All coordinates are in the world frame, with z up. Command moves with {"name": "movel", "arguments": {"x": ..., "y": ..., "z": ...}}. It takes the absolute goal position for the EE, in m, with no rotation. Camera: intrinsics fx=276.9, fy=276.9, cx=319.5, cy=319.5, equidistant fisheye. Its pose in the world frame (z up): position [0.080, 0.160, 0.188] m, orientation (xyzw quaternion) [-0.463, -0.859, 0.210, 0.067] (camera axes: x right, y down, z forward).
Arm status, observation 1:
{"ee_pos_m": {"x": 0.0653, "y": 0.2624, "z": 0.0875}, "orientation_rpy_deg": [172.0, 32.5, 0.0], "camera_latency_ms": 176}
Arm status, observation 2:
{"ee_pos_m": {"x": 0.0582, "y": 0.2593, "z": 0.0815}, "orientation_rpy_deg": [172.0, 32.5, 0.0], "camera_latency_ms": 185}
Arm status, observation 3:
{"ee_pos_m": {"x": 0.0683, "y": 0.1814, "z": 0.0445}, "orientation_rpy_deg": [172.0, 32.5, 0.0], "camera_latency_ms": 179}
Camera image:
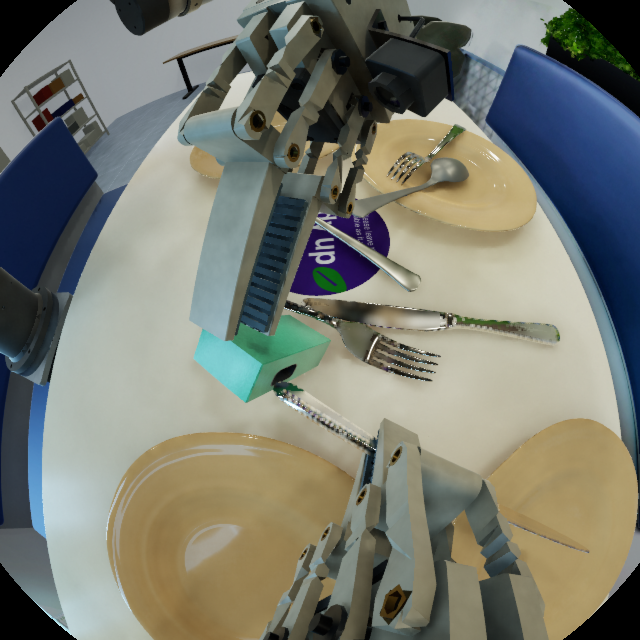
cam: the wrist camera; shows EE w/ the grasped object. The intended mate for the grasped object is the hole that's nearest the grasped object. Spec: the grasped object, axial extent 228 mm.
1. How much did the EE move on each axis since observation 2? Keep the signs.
{"x": 0.0101, "y": -0.0779, "z": -0.0370}
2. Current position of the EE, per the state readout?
{"x": 0.0683, "y": 0.1814, "z": 0.0445}
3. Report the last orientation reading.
[172.0, 32.5, 0.0]
